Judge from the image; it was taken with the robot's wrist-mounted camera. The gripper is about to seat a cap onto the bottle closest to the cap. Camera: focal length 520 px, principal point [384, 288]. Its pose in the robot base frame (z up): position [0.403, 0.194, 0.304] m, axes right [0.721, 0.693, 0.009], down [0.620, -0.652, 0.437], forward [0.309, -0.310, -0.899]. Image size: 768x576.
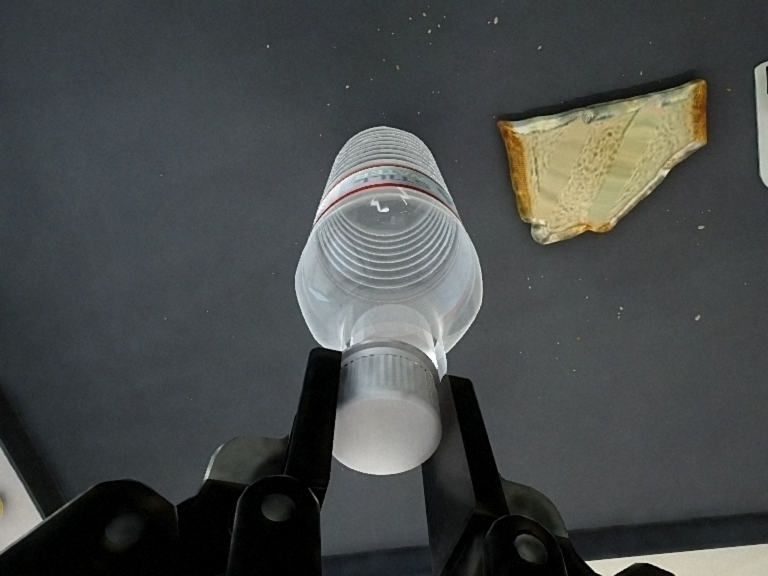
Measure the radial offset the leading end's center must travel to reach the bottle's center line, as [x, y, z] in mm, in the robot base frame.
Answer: [1.9, 1.9, 0.0]
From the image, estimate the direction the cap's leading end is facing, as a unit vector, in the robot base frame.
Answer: [-0.06, 0.06, -1.00]
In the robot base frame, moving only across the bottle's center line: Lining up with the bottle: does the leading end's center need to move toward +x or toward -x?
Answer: +x
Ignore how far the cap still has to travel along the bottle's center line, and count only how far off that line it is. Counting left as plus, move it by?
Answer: -2.7 mm
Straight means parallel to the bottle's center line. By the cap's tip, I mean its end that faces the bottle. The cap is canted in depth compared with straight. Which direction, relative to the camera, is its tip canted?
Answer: Toward the camera
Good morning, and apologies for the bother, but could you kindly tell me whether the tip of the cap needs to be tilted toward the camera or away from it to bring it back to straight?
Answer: Away
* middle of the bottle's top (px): [392, 368]
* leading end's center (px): [381, 384]
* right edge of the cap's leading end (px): [439, 382]
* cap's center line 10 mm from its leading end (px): [382, 414]
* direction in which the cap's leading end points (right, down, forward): [-0.01, -0.51, 0.86]
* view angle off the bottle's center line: 35°
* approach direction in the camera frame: [-0.01, -0.44, 0.90]
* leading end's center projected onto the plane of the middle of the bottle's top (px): [381, 369]
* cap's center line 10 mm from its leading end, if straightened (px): [382, 411]
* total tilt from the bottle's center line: 5°
